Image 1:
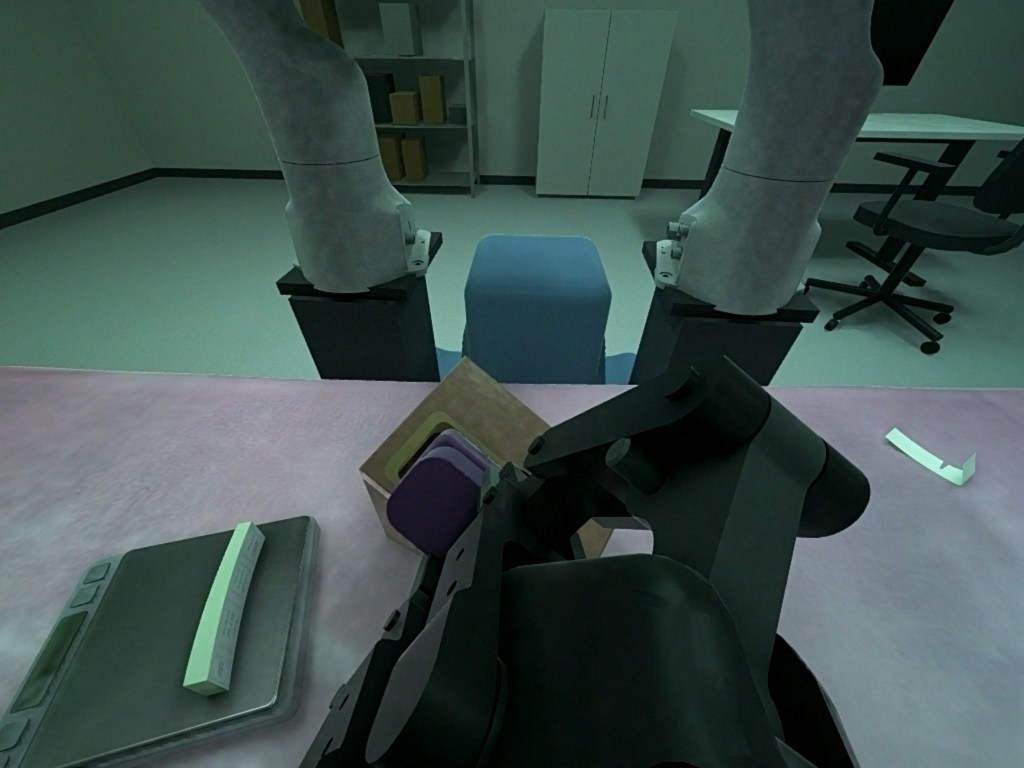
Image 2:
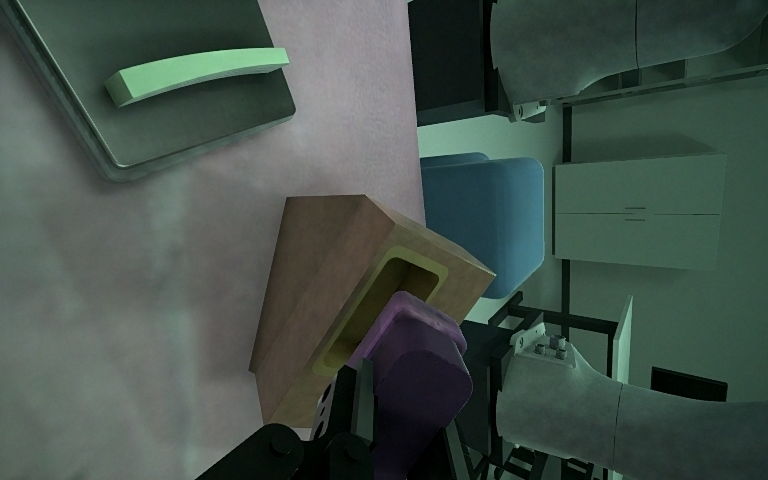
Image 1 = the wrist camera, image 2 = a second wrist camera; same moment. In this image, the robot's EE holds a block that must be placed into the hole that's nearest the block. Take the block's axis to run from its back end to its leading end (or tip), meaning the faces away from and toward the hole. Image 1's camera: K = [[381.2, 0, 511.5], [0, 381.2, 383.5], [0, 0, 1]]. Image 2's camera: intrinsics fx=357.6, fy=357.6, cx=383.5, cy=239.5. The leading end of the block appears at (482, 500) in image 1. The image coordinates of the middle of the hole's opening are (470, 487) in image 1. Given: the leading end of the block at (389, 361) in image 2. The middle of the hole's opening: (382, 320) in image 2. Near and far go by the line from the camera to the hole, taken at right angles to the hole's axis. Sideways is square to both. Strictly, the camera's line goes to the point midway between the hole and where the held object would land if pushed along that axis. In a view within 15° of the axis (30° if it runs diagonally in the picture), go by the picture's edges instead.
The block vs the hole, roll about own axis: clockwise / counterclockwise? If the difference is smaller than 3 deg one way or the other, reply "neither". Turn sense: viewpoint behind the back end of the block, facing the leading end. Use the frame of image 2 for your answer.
neither
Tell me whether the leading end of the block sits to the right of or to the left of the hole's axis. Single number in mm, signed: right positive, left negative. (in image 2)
-7.1
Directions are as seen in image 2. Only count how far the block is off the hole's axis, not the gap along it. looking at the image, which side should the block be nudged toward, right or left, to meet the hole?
right
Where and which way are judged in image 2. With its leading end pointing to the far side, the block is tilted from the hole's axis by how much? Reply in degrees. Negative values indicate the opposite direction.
23
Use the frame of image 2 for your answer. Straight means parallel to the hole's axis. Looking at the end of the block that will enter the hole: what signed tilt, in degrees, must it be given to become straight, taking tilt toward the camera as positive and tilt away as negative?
23°
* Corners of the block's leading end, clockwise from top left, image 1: (449, 424), (562, 517), (514, 575), (401, 482)
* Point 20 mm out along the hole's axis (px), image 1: (480, 483)
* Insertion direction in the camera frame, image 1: [-0.30, 0.34, 0.89]
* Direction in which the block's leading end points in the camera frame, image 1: [-0.02, 0.00, 1.00]
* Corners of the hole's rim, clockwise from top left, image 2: (391, 254), (442, 276), (374, 374), (318, 365)
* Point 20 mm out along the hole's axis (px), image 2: (400, 347)
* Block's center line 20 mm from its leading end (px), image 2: (393, 391)
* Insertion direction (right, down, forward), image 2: [-0.41, -0.45, 0.79]
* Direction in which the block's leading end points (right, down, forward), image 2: [-0.05, -0.25, 0.97]
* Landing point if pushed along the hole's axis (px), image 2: (367, 324)
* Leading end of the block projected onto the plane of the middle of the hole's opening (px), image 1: (470, 503)
